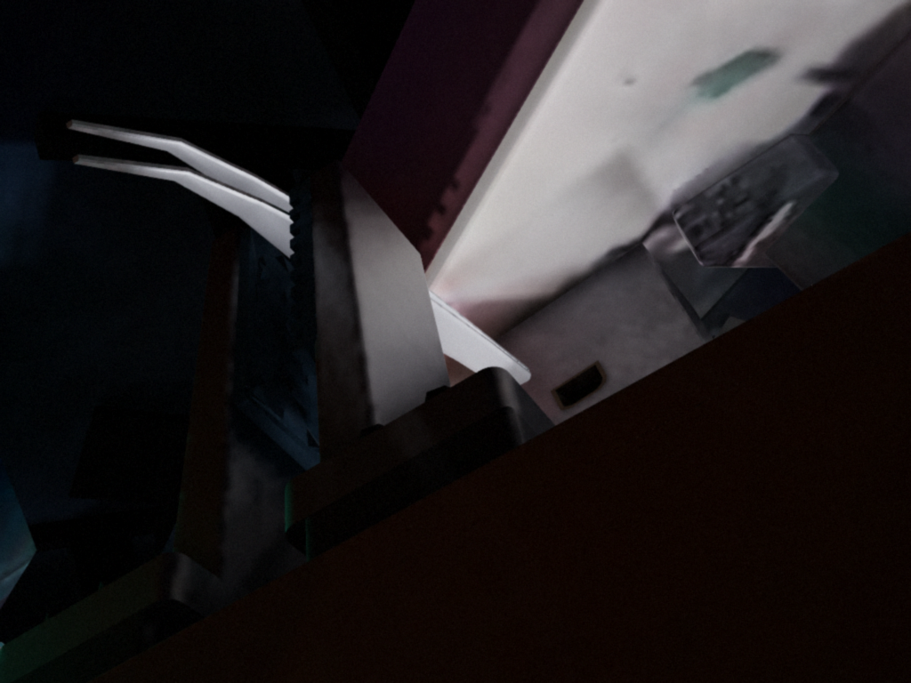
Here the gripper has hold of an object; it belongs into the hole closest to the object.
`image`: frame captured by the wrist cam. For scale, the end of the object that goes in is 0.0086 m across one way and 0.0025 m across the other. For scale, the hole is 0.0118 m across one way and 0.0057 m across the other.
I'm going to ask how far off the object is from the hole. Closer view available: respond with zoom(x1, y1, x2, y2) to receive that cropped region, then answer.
zoom(480, 320, 660, 500)
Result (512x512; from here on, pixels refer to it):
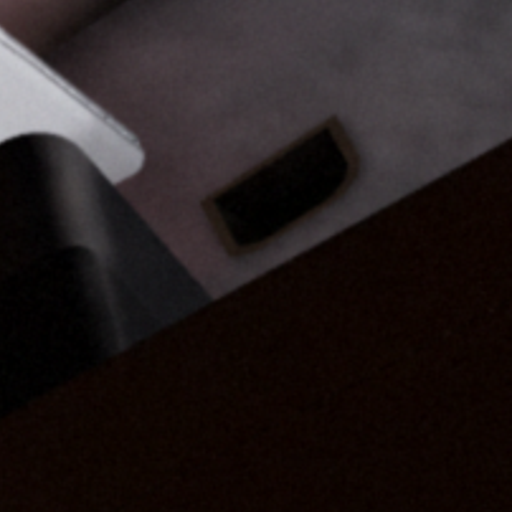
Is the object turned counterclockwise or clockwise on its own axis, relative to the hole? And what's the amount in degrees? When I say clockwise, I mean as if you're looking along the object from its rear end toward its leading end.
Clockwise, 6.0 degrees
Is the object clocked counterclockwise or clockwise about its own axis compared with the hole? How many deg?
Clockwise, 6.0 degrees
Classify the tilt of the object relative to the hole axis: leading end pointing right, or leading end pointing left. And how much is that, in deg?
Left, 1.0 degrees
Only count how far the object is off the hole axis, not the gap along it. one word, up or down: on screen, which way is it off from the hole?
down
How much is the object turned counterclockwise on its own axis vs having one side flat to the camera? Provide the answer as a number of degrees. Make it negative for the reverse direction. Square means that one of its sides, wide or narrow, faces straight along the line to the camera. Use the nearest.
-32.6
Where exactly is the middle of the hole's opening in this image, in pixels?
(284, 190)
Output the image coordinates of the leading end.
(109, 174)
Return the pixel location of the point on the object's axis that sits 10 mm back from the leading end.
(61, 143)
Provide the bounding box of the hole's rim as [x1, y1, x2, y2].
[212, 131, 346, 245]
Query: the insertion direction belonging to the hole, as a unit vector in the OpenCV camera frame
[0.45, 0.30, 0.84]
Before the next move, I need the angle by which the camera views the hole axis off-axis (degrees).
25.8 degrees
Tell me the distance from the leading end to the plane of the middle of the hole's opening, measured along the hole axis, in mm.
12.8 mm
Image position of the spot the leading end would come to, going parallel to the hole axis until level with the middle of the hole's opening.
(167, 214)
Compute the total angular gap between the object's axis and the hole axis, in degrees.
1.6 degrees
